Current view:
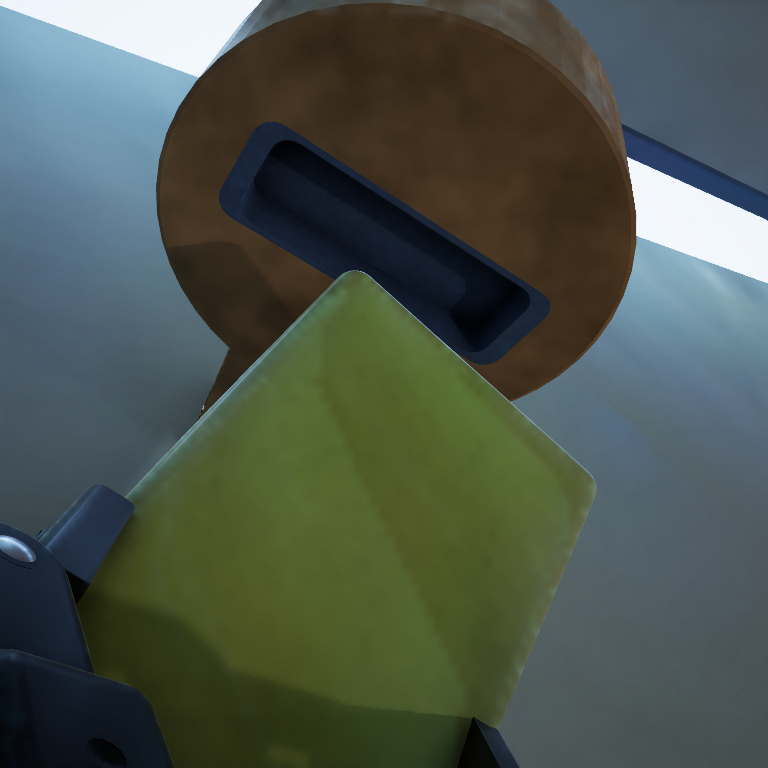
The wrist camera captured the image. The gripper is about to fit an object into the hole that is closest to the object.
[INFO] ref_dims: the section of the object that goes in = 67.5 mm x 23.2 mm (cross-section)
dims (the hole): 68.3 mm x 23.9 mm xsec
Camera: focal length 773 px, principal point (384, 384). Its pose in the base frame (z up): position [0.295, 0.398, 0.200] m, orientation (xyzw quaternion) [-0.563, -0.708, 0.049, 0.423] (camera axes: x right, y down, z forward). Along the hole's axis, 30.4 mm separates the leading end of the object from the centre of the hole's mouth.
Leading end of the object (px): (455, 393)
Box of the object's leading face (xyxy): [317, 260, 602, 510]
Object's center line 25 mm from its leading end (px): (401, 475)
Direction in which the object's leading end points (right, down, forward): [0.47, -0.61, 0.64]
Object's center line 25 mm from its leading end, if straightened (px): (445, 487)
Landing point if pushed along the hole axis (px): (465, 304)
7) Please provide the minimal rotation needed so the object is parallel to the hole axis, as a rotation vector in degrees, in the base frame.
[-2, -10, 17]
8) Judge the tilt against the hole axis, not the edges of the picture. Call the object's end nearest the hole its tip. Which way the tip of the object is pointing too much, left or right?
It points too much to the right.
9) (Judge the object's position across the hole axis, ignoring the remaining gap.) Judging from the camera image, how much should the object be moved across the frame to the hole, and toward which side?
19.5 mm toward the left
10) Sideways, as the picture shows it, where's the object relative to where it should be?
Too far right
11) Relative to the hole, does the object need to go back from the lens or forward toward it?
Forward toward the lens, 10.0 mm.
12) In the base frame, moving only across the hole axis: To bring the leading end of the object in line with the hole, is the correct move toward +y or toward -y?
-y
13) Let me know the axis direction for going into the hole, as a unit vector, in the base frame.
[-0.99, 0.16, 0.00]
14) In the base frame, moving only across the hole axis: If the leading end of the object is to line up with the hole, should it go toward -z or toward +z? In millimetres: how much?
-z, 0.2 mm
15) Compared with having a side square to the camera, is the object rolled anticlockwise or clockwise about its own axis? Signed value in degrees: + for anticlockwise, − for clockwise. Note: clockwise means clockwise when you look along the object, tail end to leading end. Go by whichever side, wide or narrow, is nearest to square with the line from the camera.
-12
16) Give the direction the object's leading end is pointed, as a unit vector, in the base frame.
[-0.88, 0.43, 0.17]
